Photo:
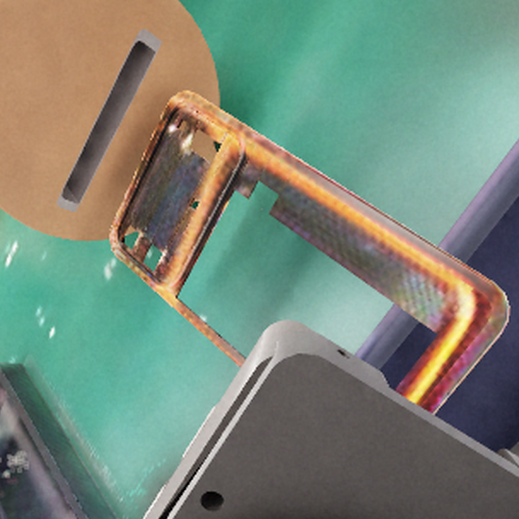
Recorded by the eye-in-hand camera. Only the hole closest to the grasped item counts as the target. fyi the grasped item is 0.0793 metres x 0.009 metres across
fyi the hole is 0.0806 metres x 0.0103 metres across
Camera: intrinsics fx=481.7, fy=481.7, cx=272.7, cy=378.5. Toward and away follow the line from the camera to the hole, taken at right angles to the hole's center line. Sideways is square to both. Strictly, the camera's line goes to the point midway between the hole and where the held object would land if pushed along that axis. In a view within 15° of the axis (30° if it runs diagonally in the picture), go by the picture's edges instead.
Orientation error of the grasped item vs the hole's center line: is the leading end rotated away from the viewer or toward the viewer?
Toward
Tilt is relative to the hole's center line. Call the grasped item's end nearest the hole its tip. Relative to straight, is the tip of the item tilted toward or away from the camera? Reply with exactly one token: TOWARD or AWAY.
TOWARD
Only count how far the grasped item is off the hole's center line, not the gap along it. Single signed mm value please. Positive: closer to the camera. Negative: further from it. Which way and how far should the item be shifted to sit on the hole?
7.9
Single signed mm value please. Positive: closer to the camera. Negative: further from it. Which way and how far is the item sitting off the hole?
-7.9
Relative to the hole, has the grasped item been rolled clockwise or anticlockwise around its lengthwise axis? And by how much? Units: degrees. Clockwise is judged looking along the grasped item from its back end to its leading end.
Clockwise, 1°
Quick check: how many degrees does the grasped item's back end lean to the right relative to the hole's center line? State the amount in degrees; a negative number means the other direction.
+10
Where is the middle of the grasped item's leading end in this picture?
[142, 170]
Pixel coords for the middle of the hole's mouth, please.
[105, 128]
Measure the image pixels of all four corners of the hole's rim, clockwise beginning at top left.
[137, 37], [155, 51], [78, 204], [59, 197]
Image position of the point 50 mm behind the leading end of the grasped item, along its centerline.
[214, 225]
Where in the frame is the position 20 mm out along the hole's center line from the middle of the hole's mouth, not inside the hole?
[122, 149]
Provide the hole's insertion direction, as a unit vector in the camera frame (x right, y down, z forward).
[-0.55, -0.71, 0.44]
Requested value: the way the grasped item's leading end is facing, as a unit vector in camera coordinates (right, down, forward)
[-0.70, -0.62, 0.35]
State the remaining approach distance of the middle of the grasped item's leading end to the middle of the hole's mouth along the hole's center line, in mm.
28.9 mm
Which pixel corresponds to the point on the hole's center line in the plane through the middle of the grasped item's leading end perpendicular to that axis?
[130, 159]
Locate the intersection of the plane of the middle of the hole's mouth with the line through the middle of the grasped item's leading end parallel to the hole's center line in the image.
[117, 139]
